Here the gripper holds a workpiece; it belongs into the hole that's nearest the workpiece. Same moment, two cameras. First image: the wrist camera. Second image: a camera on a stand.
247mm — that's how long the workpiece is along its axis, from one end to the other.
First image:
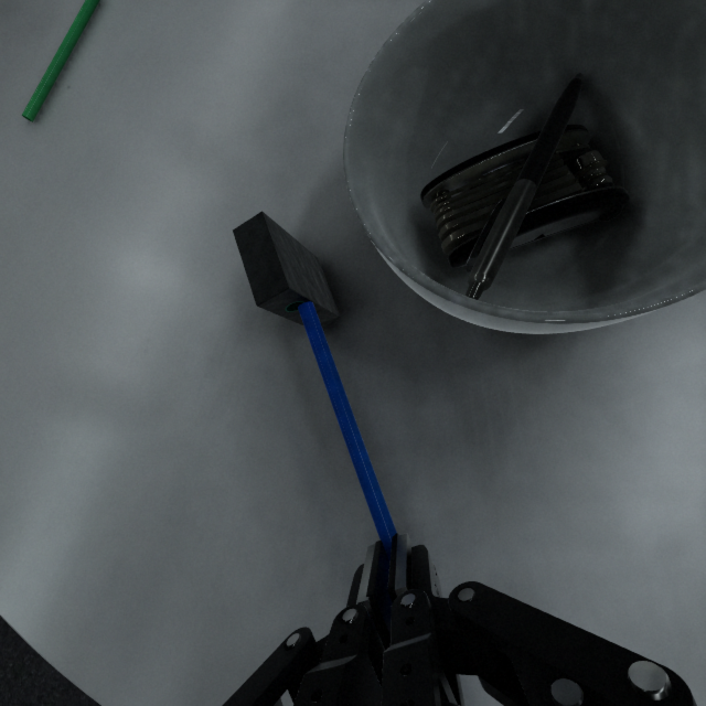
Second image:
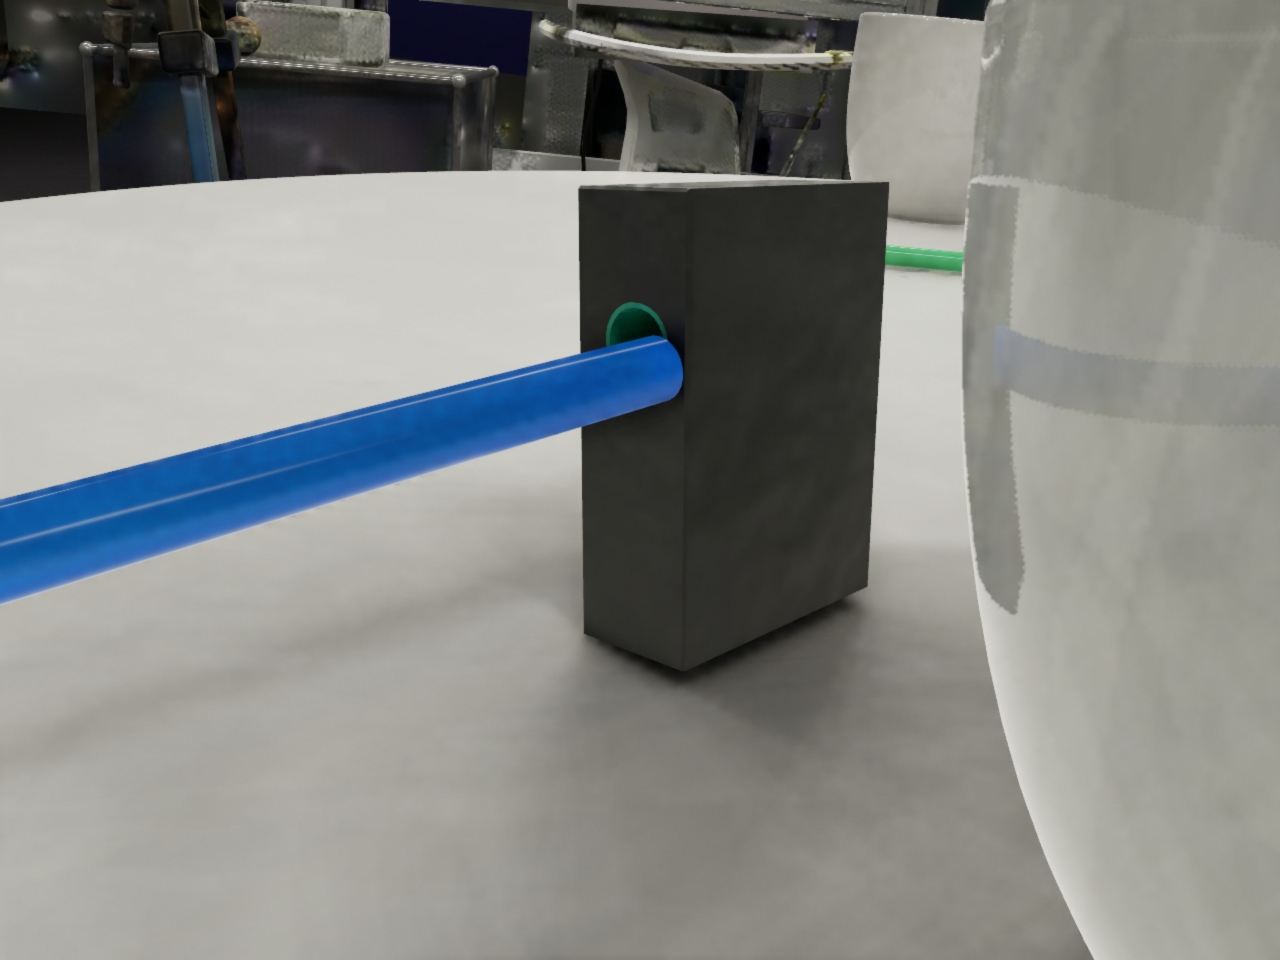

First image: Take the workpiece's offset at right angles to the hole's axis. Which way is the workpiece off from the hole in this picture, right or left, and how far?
Right, 5.0 mm
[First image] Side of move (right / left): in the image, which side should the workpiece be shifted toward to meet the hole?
Left
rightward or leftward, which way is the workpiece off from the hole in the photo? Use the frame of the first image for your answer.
rightward
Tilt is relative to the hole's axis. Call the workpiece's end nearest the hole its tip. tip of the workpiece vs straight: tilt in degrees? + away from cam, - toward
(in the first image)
-4.2°
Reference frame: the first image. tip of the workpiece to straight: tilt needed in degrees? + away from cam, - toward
+4.2°
